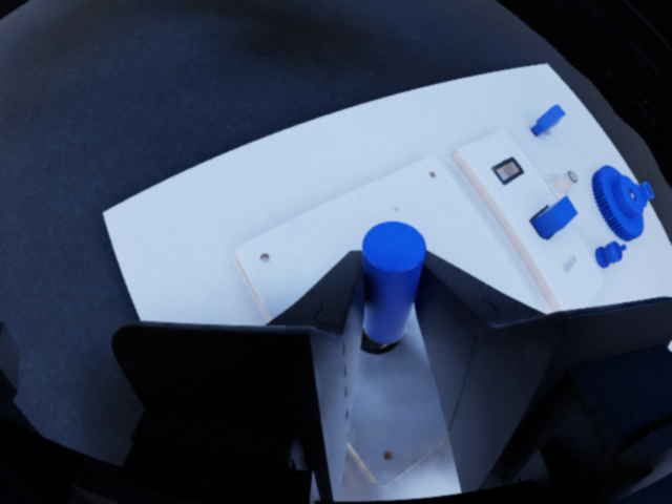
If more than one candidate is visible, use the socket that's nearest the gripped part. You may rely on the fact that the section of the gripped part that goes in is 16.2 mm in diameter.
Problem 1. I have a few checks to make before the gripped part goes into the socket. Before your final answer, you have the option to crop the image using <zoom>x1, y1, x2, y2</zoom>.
<zoom>350, 210, 550, 410</zoom>
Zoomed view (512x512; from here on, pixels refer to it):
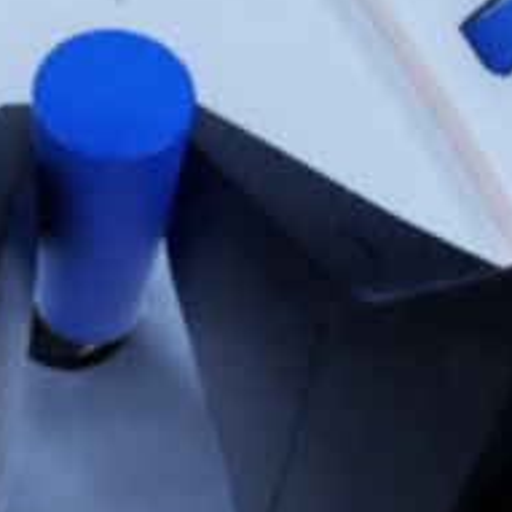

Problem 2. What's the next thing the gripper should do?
Tilt the gripped part's back end 21 degrees down in the image and 8 degrees away from the camera, pivoting on its leading end. Shift the gripped part 0.7 mm up in the image and 1.6 mm toward the camera. Then push it straight in.
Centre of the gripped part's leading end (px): (89, 295)
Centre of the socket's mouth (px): (68, 299)
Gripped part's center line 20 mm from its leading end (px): (97, 231)
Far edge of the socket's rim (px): (117, 278)
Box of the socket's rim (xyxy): [13, 243, 121, 355]
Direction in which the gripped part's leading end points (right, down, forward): [0.08, 0.59, 0.80]
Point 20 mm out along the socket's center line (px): (115, 279)
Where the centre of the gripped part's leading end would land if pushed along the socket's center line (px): (79, 299)
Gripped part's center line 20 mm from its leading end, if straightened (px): (141, 274)
